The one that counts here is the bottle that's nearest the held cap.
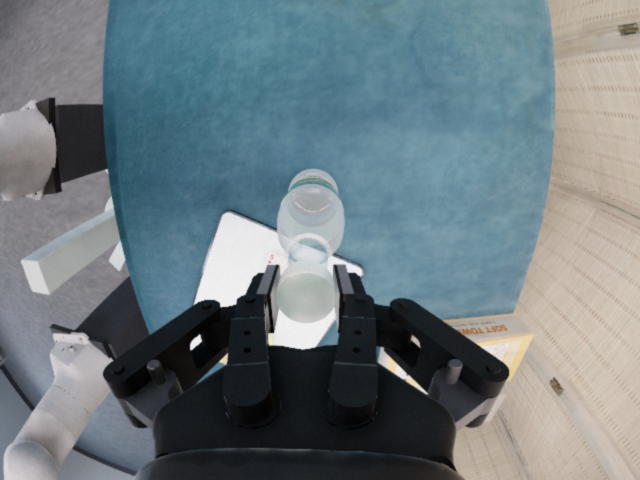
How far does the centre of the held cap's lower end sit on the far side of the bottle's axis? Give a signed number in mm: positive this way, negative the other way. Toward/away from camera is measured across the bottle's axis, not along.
+4

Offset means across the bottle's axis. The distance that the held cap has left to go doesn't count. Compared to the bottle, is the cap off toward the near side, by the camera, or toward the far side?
Toward the far side, 4 mm.
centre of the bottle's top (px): (307, 267)
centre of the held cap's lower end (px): (306, 284)
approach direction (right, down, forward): [-0.01, -0.37, 0.93]
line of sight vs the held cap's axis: 28 degrees
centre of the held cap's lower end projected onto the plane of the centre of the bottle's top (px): (307, 273)
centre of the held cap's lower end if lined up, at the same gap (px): (306, 279)
